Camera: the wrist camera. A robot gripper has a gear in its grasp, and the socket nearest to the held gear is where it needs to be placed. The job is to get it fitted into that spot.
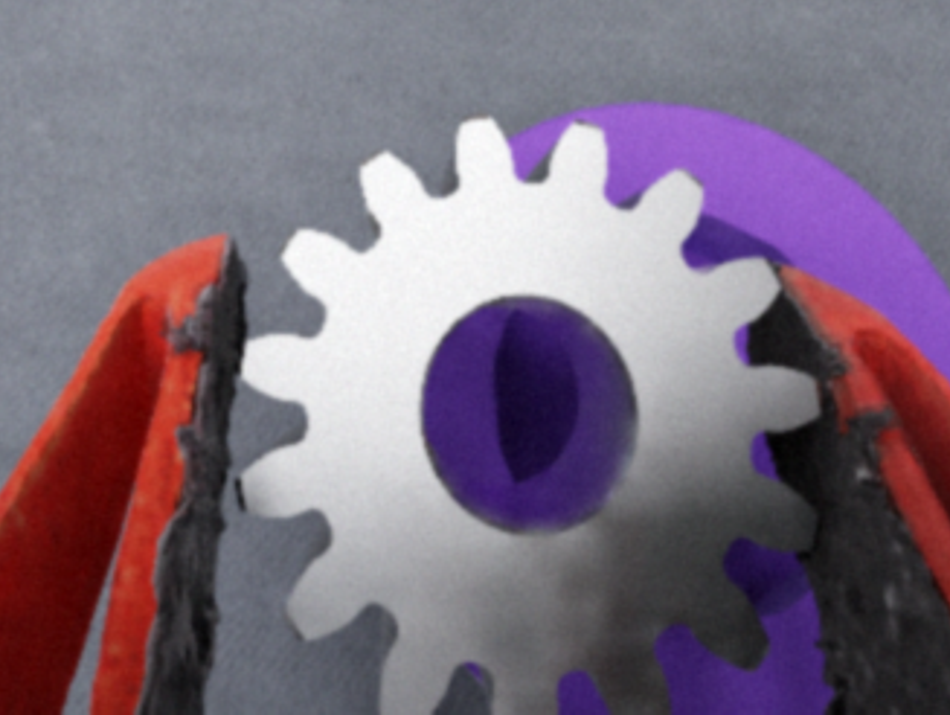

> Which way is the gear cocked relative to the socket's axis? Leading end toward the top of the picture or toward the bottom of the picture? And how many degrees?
Up, 11°
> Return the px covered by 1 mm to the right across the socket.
8.8
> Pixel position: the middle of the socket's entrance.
(683, 398)
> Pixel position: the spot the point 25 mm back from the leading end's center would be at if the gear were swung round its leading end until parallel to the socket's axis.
(521, 339)
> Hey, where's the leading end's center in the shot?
(496, 393)
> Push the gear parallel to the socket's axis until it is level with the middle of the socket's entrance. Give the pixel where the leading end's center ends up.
(480, 430)
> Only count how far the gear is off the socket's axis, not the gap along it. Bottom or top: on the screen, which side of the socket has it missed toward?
bottom
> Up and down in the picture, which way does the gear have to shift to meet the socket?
Up
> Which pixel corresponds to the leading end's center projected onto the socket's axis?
(741, 354)
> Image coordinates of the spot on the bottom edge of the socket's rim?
(712, 626)
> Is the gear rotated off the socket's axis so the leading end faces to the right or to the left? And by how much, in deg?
0°
